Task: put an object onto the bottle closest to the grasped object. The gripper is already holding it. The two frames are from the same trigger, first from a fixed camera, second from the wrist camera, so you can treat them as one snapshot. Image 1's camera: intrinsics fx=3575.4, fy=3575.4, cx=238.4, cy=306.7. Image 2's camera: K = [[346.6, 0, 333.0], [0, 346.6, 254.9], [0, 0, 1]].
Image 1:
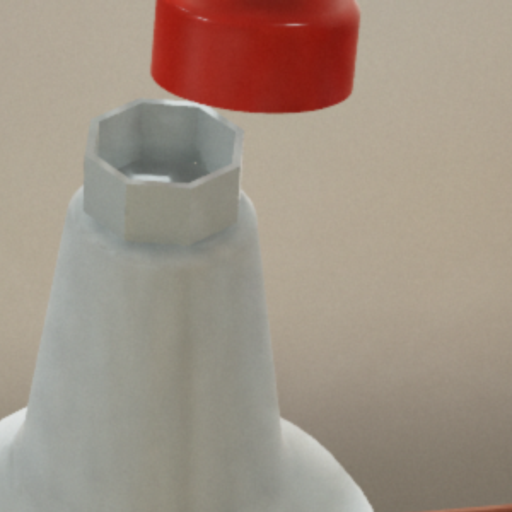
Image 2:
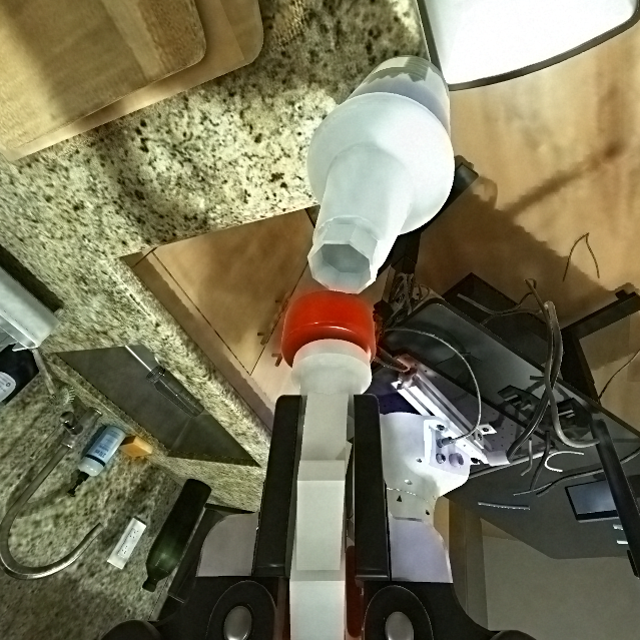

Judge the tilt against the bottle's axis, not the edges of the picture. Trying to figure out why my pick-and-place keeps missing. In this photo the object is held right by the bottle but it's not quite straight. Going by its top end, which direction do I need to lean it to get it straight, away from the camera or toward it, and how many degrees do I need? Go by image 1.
Toward the camera, 14°
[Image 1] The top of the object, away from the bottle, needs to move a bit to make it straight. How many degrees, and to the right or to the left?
2° to the left
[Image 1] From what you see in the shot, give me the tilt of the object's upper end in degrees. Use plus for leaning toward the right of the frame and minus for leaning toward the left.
2°
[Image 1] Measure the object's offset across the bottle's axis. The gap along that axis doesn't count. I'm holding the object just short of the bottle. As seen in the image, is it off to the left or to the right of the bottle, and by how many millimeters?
To the right, 13.7 mm
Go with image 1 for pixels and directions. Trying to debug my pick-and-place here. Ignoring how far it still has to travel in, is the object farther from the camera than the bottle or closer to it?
Closer
